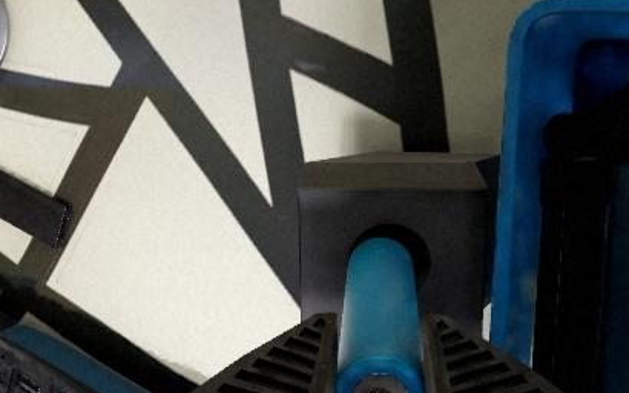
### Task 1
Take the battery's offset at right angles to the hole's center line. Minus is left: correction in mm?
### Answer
2.5 mm

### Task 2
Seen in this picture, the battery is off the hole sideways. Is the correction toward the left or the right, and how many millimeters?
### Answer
Toward the right, 2.5 mm

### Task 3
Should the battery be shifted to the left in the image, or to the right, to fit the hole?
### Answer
It should be shifted to the right.
